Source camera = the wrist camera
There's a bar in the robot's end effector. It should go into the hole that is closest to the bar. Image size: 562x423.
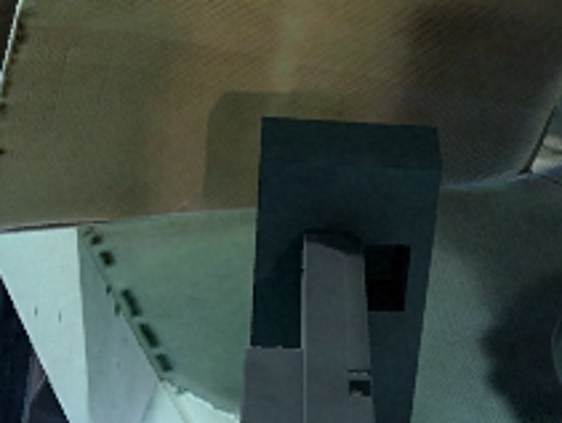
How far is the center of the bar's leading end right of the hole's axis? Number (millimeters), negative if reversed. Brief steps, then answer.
Leading end at (331, 263), hole at (372, 277)
Gap along the axis ≈ 4.7 mm
Pushed straight in, it lands at (331, 250)
Its miss has a component of 39.8 px left
Scale that way ≈ 4.92 px/mm
Offset = 39.8 / 4.92 = 8.1 mm
Answer: -8.1
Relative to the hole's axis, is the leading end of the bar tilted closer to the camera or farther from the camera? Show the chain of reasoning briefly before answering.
If it were straight, the bar would be seen about 32° from end-on
It's seen about 29° from end-on
Its rear end leans 32 - 29 = 3° closer to the camera, so its leading end points farther from the camera
Answer: Farther
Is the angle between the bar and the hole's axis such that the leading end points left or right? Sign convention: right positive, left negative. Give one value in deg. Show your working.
Leading end at (331, 263)
50 mm back along its center line: (335, 404)
If it were straight, that would be at (335, 417)
The difference has a component of 1.3 px right
At about 5.78 px/mm, that's 1.3 / 5.78 = 0.2 mm
Its rear end leans asin(0.2 / 50) = 0° that way
Answer: 0
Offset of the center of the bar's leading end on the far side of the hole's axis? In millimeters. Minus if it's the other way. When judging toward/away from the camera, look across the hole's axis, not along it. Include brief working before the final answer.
Leading end at (331, 263), hole at (372, 277)
Gap along the axis ≈ 4.7 mm
Pushed straight in, it lands at (331, 250)
Its miss has a component of 28.9 px closer to the camera
Scale that way ≈ 4.15 px/mm
Offset = 28.9 / 4.15 = 7.0 mm
Answer: -7.0
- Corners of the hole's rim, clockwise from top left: (339, 242), (411, 246), (403, 312), (334, 308)
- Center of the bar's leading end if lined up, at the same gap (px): (373, 290)
